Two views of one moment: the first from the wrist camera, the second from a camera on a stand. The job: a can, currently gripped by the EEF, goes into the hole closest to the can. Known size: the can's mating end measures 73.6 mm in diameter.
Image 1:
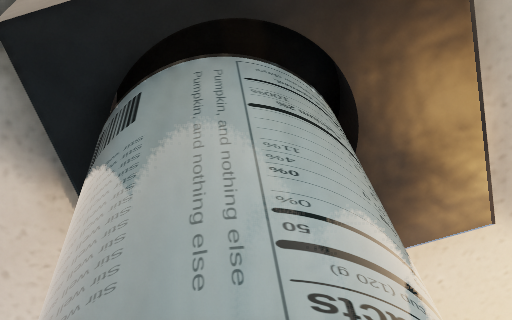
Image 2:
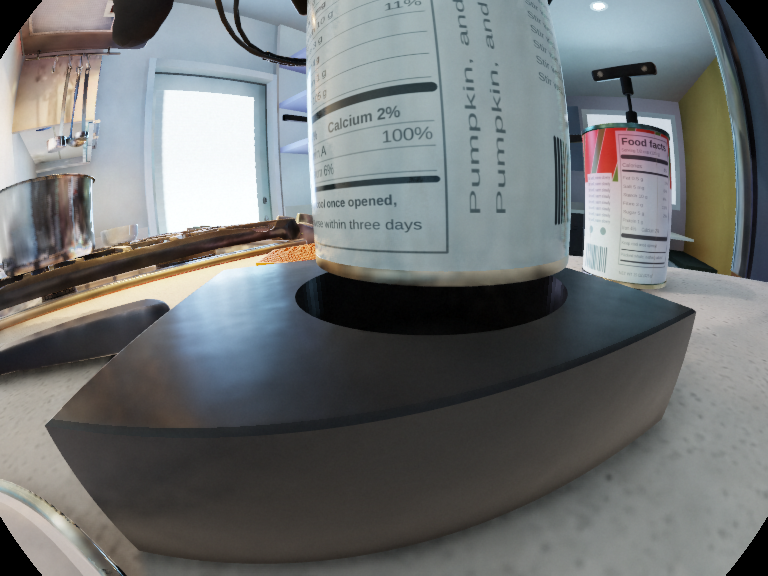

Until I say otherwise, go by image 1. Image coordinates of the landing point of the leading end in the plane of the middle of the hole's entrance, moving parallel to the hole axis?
(221, 164)

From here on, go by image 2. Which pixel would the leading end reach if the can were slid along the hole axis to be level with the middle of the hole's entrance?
(442, 273)

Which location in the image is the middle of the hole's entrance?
(431, 280)

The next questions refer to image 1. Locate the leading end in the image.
(223, 175)

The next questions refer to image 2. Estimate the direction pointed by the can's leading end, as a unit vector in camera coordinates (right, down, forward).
[0.05, 0.96, 0.29]

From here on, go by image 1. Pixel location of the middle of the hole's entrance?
(235, 142)

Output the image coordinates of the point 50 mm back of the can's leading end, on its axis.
(232, 282)

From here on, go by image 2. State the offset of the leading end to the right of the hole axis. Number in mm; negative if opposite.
+3.3

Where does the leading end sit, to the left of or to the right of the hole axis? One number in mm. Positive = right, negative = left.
+3.3

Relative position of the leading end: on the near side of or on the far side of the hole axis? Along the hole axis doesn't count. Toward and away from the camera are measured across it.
Far side

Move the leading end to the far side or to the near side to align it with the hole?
Near side

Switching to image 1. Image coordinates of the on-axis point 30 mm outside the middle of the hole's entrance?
(243, 194)

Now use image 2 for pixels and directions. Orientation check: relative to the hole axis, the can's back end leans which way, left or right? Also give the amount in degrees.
Right, 1°

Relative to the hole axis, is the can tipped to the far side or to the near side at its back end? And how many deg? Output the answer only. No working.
Near side, 1°

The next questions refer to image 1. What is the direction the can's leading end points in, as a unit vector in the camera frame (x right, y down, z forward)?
[-0.09, -0.45, 0.89]

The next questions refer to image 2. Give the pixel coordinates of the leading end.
(442, 251)

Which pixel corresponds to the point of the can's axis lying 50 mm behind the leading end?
(435, 86)

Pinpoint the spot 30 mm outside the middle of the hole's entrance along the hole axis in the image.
(427, 170)

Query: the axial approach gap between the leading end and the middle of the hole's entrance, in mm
6.7 mm

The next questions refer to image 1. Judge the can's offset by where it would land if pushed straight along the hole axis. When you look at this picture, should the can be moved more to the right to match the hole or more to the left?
right
